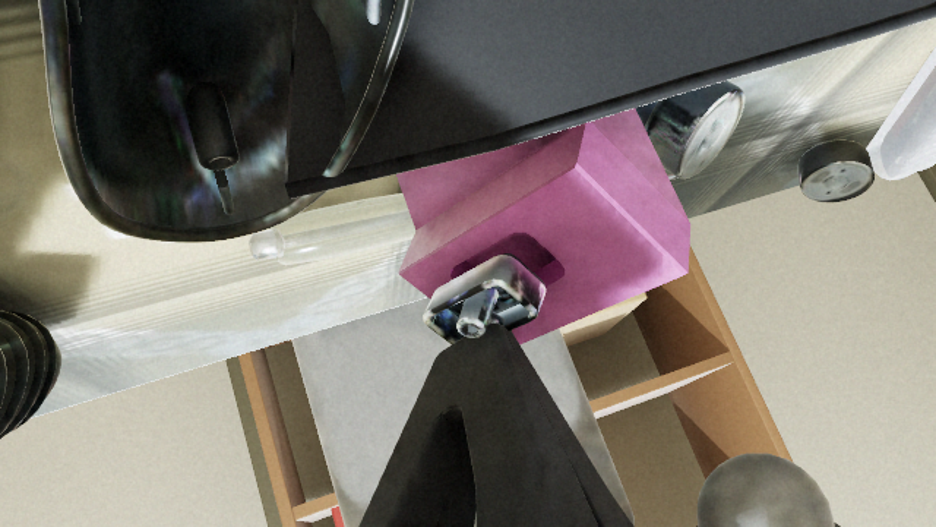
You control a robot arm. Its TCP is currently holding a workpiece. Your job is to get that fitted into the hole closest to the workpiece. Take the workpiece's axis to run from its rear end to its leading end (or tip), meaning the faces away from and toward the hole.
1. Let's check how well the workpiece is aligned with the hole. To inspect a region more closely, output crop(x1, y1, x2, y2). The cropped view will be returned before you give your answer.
crop(430, 150, 670, 390)
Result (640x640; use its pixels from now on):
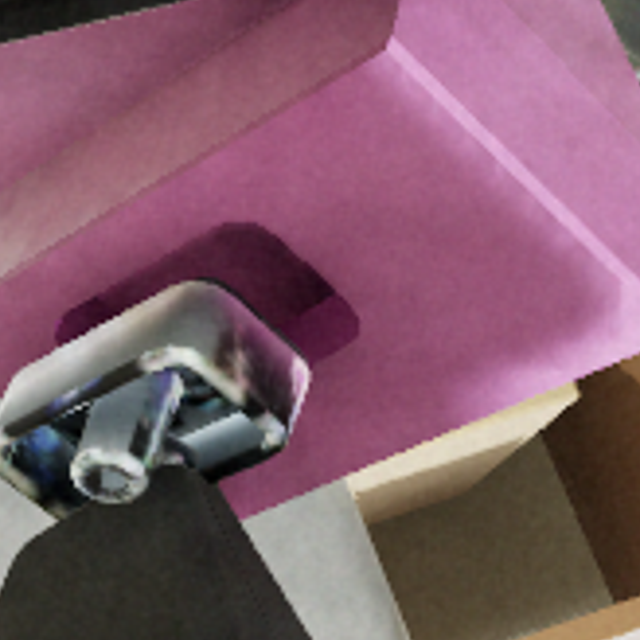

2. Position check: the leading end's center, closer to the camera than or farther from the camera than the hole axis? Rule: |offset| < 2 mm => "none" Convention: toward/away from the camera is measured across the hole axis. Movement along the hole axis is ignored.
Closer

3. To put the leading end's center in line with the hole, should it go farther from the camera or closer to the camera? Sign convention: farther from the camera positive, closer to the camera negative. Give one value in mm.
2.5

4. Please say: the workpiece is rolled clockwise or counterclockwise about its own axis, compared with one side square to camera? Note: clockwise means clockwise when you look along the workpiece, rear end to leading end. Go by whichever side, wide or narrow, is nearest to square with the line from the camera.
Clockwise

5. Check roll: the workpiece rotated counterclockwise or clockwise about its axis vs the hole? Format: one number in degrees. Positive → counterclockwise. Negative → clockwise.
-1

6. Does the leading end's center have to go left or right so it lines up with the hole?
Right

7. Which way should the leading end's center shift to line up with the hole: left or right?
Right

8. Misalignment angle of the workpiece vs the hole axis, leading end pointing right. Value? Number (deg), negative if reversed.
-1

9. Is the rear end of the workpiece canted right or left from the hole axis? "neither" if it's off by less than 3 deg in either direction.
neither
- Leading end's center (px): (157, 369)
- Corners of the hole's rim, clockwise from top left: (35, 329), (246, 208), (384, 332), (168, 437)
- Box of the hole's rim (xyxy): [35, 208, 384, 437]
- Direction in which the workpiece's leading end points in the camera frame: [0.22, -0.73, 0.65]
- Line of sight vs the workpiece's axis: 51 deg
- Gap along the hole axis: 6.3 mm
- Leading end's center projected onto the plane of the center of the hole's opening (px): (179, 297)
